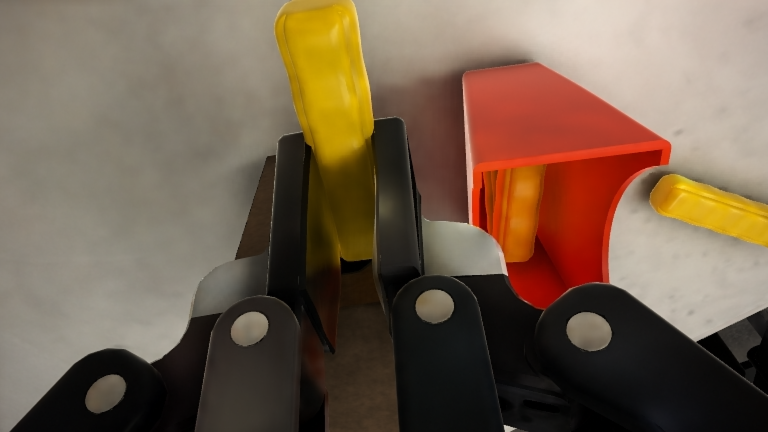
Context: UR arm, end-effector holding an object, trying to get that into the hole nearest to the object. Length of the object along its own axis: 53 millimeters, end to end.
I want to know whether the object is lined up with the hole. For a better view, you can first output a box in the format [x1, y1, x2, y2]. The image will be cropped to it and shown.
[210, 0, 600, 390]
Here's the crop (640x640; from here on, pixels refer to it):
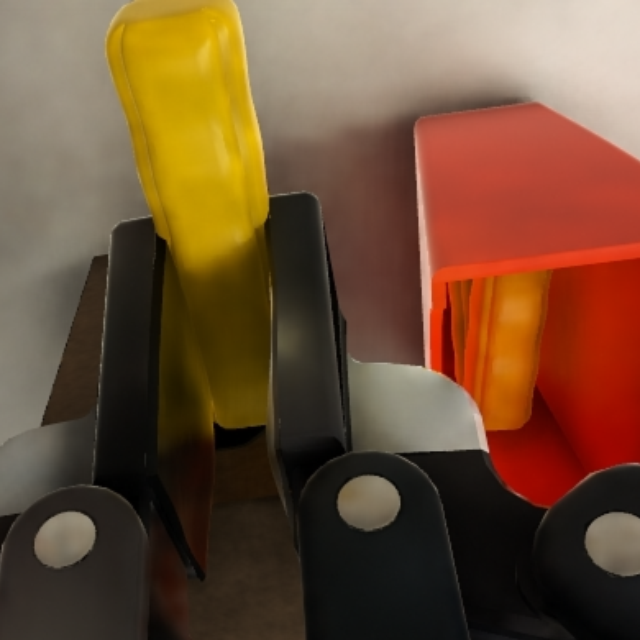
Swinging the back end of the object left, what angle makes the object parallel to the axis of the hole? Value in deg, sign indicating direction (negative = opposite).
0.0
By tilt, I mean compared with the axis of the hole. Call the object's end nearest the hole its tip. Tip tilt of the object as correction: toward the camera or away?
As correction, the tip should be tilted 5.0° toward the camera.
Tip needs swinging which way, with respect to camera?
Toward the camera.
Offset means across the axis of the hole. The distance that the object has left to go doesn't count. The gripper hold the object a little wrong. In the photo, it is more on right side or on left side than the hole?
Right side
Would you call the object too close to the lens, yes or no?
Yes
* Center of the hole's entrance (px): (217, 419)
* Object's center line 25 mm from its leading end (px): (219, 247)
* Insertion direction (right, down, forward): [0.16, 0.81, 0.56]
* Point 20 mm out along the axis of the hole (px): (186, 299)
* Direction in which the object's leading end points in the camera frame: [0.14, 0.76, 0.63]
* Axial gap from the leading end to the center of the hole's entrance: 0.0050 m
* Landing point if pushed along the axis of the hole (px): (261, 432)
